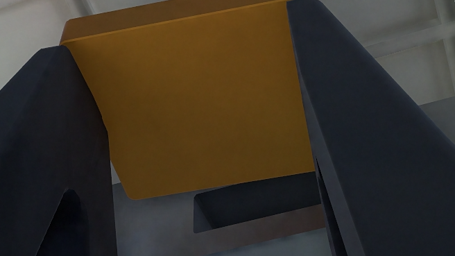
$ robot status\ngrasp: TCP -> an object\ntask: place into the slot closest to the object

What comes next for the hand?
Tilt the object's rear end 7° to the left, pivoting on its leading end. Move the object 6.9 mm to the right and 3.4 mm toward the viewer. Then slide it straight in.
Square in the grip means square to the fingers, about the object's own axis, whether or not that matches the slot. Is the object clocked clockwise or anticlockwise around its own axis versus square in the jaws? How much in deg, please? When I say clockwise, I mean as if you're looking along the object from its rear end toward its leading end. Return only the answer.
Clockwise, 1°
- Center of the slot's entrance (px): (293, 189)
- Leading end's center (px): (226, 173)
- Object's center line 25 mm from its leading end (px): (177, 16)
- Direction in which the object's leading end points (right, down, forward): [0.20, 0.74, 0.64]
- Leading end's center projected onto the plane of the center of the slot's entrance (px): (238, 195)
